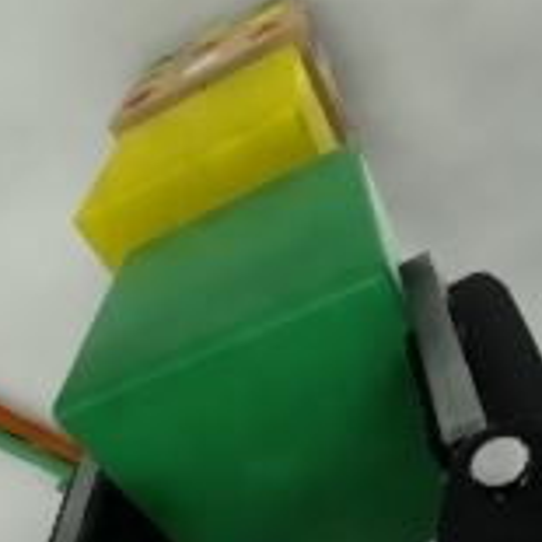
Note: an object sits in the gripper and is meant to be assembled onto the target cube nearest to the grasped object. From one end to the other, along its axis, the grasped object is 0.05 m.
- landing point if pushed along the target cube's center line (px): (290, 287)
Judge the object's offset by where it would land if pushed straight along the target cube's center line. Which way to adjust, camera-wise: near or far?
Near.
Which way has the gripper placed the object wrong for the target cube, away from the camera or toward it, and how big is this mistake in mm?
Away from the camera, 3.0 mm.
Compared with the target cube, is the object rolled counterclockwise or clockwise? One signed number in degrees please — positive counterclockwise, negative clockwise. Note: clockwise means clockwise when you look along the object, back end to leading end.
0
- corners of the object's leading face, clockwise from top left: (123, 249), (353, 136), (442, 345), (243, 421)
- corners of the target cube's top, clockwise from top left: (67, 221), (296, 105), (394, 318), (199, 395)
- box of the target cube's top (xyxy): [67, 105, 394, 395]
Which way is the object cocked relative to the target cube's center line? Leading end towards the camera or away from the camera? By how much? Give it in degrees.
away, 3°
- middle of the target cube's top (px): (240, 272)
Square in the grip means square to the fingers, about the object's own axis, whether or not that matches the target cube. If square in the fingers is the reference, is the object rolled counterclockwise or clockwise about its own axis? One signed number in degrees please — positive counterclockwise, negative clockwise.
-5
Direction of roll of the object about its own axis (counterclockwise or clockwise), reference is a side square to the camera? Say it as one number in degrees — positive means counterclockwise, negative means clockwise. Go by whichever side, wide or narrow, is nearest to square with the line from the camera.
27
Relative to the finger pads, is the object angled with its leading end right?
no
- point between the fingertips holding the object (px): (283, 368)
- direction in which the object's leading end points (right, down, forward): [0.00, -0.59, 0.81]
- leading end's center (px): (290, 299)
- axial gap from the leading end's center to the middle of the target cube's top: 4.8 mm
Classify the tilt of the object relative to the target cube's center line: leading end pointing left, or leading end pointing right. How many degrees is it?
right, 1°
